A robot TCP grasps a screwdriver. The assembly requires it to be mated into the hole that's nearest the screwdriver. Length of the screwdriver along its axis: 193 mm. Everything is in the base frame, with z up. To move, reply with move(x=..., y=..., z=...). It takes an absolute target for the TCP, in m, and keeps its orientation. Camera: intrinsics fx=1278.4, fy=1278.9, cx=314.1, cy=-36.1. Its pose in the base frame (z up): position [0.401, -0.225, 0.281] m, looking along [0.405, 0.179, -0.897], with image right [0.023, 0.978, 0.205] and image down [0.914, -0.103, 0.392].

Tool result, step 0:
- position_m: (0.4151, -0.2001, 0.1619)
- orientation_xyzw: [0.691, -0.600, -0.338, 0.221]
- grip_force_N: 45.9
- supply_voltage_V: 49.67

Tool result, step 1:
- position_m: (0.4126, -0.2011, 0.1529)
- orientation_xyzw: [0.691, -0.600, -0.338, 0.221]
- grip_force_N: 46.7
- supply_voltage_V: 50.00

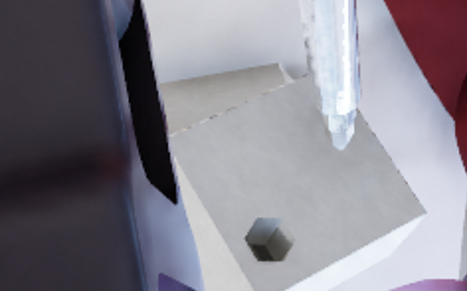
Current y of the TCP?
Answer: -0.2011

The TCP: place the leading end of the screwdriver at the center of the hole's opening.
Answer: move(x=0.4308, y=-0.2157, z=0.1542)

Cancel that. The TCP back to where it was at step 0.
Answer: move(x=0.4151, y=-0.2001, z=0.1619)
